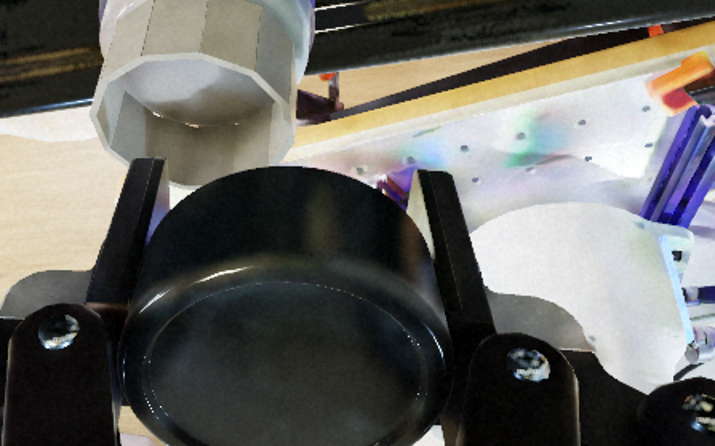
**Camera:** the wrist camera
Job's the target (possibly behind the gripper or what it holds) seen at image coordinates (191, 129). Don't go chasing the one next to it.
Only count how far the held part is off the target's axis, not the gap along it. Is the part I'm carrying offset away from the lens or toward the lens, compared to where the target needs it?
It's offset toward the lens.
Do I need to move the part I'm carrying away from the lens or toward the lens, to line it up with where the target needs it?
I need to move it away from the lens.
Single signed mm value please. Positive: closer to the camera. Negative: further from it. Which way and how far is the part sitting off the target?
4.0
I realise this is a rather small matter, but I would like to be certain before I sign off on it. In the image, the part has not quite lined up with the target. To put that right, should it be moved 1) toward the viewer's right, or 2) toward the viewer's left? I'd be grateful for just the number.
2
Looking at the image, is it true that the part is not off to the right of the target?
No
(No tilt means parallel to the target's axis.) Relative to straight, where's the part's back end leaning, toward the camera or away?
It's leaning toward the camera.
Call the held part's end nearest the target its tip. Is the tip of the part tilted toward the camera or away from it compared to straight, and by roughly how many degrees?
Away from the camera, 18°
